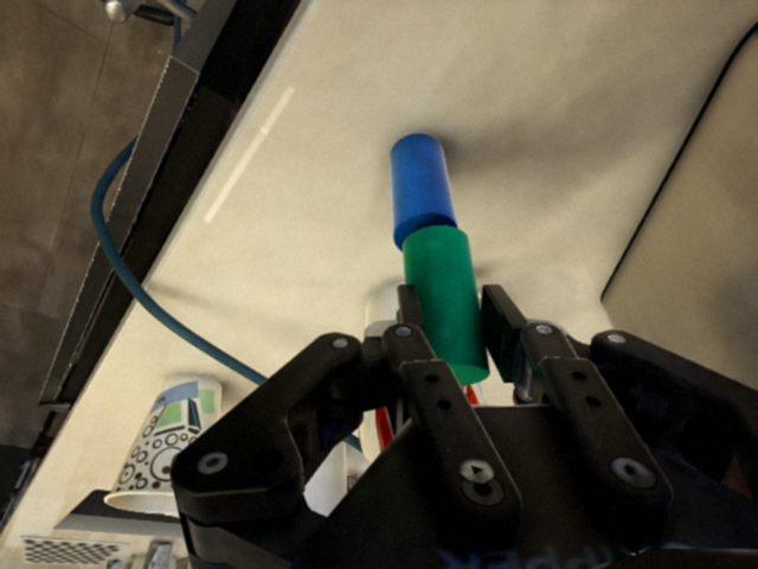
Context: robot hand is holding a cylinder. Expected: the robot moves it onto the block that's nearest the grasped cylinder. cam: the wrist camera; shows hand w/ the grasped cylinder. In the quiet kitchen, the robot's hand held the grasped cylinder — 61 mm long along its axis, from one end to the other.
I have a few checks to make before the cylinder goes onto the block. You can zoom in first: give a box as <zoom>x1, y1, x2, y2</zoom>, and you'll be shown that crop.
<zoom>290, 170, 520, 400</zoom>
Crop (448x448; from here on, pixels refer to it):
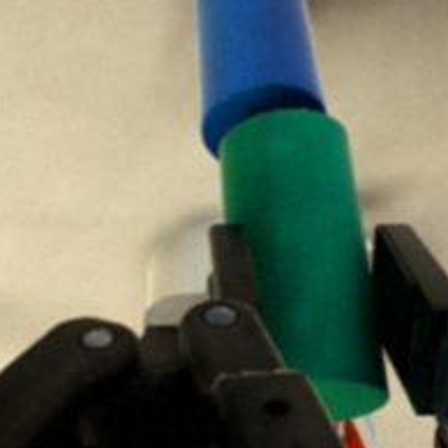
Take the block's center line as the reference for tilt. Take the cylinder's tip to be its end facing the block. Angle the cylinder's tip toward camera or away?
away
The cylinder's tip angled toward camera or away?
toward
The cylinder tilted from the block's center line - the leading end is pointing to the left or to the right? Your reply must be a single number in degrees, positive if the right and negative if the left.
+1.1
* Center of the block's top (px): (264, 131)
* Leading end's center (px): (283, 146)
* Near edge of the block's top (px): (258, 84)
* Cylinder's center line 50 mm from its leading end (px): (306, 354)
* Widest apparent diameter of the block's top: 128 px
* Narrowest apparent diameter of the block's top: 89 px
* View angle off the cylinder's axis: 56.7°
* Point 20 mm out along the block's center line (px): (272, 196)
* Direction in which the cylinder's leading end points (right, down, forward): [-0.03, -0.88, 0.48]
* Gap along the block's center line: 5 mm
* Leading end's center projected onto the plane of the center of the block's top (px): (280, 129)
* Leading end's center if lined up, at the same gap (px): (266, 147)
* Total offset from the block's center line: 4 mm
